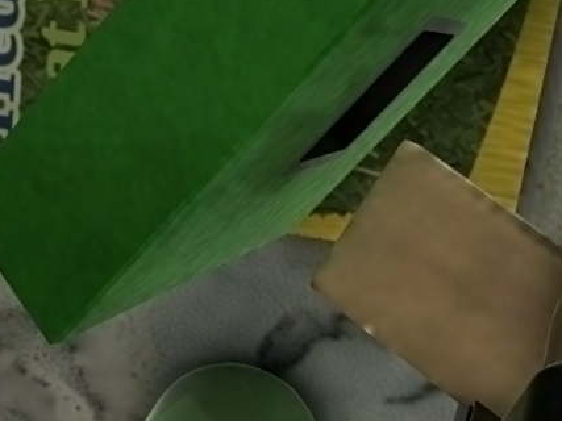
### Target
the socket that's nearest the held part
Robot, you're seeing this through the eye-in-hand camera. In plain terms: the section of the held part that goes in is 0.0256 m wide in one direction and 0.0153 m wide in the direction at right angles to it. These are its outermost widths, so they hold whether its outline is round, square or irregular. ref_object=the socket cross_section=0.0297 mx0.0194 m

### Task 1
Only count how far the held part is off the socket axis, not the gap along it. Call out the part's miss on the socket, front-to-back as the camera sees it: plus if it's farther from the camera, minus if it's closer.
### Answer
-4.2 mm
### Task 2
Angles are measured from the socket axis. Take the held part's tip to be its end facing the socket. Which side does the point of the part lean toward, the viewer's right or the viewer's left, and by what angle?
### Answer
The viewer's left, 14°
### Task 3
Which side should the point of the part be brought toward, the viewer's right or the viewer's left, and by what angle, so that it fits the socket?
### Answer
The viewer's right, 14°
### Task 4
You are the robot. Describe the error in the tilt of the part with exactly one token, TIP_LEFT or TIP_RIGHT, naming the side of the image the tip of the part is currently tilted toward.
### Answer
TIP_LEFT
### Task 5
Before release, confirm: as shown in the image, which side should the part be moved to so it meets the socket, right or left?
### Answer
Right
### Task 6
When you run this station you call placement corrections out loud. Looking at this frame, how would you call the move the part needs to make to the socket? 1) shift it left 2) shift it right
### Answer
2
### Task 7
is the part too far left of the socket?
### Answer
yes
